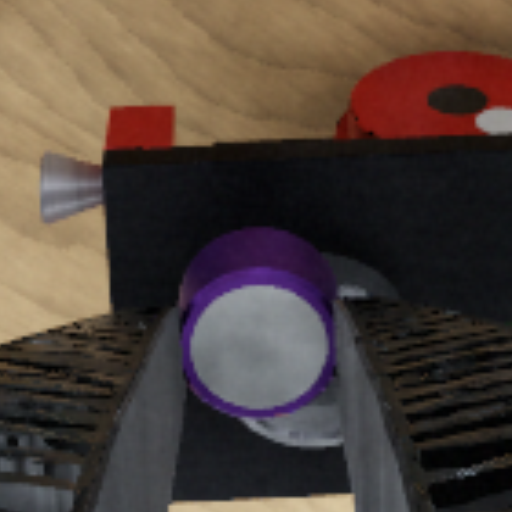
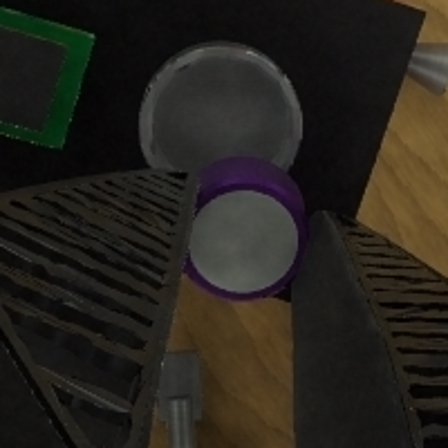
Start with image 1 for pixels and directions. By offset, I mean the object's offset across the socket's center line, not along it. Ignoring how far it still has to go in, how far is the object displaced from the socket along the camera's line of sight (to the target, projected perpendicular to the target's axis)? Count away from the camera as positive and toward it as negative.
-11.0 mm

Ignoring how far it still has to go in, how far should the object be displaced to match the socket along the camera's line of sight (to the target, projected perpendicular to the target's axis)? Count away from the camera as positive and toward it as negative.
+11.0 mm

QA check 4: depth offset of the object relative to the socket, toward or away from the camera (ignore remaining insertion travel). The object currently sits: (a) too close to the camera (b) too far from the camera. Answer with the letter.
a

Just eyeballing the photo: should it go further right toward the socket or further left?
It should go further right.

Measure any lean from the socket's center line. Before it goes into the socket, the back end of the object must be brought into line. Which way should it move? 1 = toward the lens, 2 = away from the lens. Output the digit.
2

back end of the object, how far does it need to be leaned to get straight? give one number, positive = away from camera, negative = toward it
+5°

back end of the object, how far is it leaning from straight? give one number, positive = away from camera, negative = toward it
-5°
